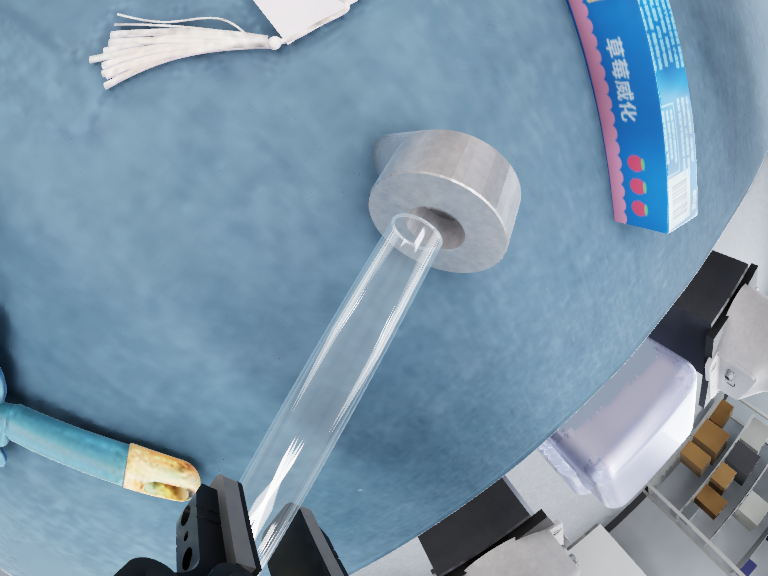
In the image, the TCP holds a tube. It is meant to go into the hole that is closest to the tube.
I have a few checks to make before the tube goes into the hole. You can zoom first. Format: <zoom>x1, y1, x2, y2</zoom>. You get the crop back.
<zoom>290, 150, 560, 420</zoom>
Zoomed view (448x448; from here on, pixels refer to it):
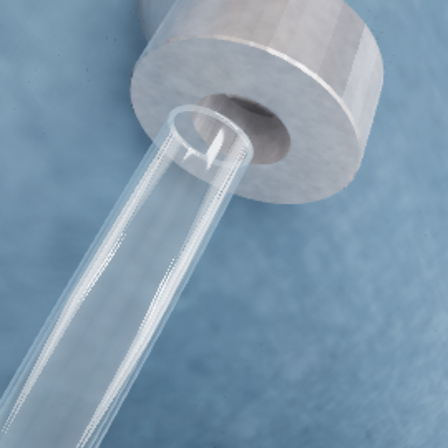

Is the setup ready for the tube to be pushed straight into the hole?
Not yet. Tilt the tube's back end 3.2 deg to the right and 4.9 deg nearer to the camera, pivoting on its leading end. Move the tube 5.4 mm to the right. Then guide it straight in.

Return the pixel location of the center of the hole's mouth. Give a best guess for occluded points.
(240, 131)

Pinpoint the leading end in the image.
(211, 135)

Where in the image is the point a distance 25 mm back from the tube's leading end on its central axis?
(157, 230)

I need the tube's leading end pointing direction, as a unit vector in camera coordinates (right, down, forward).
[0.46, -0.82, 0.33]

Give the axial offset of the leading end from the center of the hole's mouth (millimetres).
5.0

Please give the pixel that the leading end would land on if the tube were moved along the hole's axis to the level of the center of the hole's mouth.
(219, 118)
